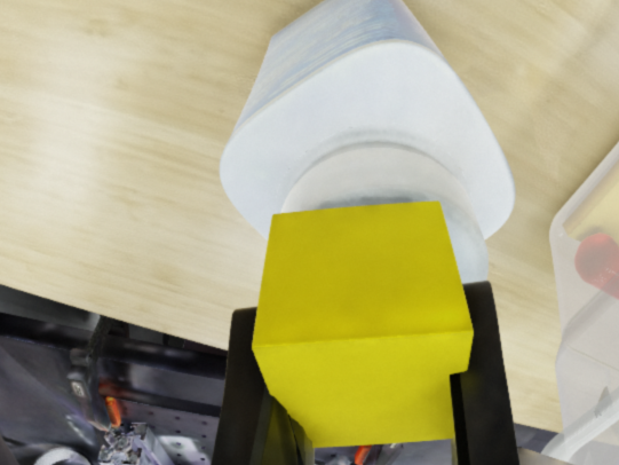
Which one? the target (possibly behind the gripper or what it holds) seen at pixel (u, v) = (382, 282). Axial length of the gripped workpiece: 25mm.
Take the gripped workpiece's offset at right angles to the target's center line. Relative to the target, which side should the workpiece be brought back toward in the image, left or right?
Right
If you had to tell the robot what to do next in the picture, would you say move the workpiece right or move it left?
I'd say move it right.
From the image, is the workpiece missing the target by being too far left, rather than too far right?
Yes
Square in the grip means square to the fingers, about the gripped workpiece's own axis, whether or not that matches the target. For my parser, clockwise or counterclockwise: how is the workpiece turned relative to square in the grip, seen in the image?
clockwise
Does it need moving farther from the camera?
Yes.
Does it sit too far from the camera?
No.
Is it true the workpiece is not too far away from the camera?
Yes
